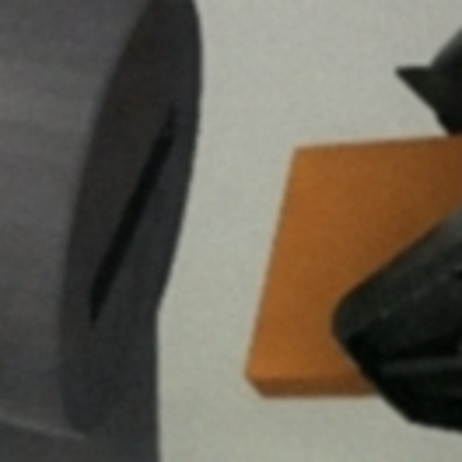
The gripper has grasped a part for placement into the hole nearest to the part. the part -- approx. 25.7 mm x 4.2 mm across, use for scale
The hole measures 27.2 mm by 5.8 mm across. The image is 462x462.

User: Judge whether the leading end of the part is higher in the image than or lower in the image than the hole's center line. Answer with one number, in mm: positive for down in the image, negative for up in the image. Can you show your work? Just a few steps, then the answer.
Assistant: Leading end at (276,271), hole at (134,211)
Gap along the axis ≈ 15.3 mm
Pushed straight in, it lands at (122,239)
Its miss has a component of 29.9 px down in the image
Scale that way ≈ 10.19 px/mm
Offset = 29.9 / 10.19 = 2.9 mm
Answer: +2.9
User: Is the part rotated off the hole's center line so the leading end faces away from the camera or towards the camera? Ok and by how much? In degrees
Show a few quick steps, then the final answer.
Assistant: If it were straight, the part would be seen about 80° from end-on
It's seen about 65° from end-on
Its back end leans 80 - 65 = 15° towards the camera, so its leading end points away from the camera
Answer: 15° away
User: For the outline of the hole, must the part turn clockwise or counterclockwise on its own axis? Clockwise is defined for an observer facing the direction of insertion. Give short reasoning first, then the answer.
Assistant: Across its leading end, its midline runs from (250,389) to (301,156)
Matched to the hole, that would run from (237,370) to (313,177)
So it's rolled about 14° counterclockwise
Answer: clockwise
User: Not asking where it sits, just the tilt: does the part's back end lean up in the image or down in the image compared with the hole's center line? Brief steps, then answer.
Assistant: Leading end at (276,271)
10 mm back along its center line: (376,266)
If it were straight, that would be at (381,292)
The difference has a component of 24.1 px up in the image
At about 10.69 px/mm, that's 24.1 / 10.69 = 2.3 mm
Its back end leans asin(2.3 / 10) = 13° that way, so its leading end points down in the image
Answer: up
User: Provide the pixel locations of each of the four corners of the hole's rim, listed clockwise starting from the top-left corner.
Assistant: (175,96), (176,136), (91,331), (88,292)
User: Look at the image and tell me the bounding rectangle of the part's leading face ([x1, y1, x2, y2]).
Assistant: [241, 145, 309, 399]
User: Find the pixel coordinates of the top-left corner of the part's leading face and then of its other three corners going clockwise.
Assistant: (293,145), (309,168), (259,399), (241,379)
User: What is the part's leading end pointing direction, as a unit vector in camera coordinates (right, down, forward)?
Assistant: [-0.78, 0.02, 0.63]
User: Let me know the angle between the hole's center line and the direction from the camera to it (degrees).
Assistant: 77
